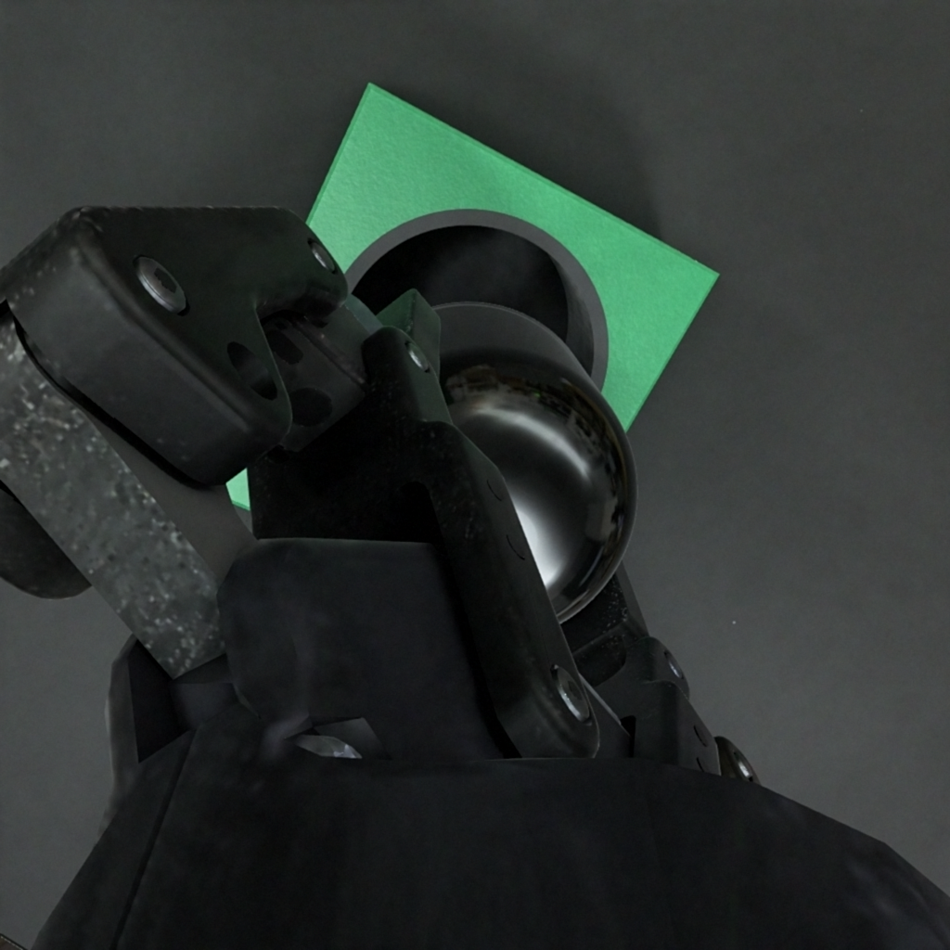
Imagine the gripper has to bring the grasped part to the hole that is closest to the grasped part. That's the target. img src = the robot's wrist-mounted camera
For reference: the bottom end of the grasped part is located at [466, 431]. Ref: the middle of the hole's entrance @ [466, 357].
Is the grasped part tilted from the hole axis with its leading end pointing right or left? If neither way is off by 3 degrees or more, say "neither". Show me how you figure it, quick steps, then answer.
Leading end at [466, 431]
10 mm back along its center line: [470, 448]
If it were straight, that would be at [470, 448]
The difference has a component of 0.4 px right
At about 5.19 px/mm, that's 0.4 / 5.19 = 0.1 mm
Its back end leans asin(0.1 / 10) = 1° that way, so its leading end points left
Final answer: neither
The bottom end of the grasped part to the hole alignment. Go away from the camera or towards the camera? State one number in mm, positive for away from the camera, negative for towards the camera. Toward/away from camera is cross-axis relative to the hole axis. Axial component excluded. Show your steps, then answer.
Leading end at [466, 431], hole at [466, 357]
Gap along the axis ≈ 10.0 mm
Pushed straight in, it lands at [462, 416]
Its miss has a component of 55.4 px away from the camera
Scale that way ≈ 4.59 px/mm
Offset = 55.4 / 4.59 = 12.1 mm
Final answer: -12.1
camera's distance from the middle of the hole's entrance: 20.8 cm
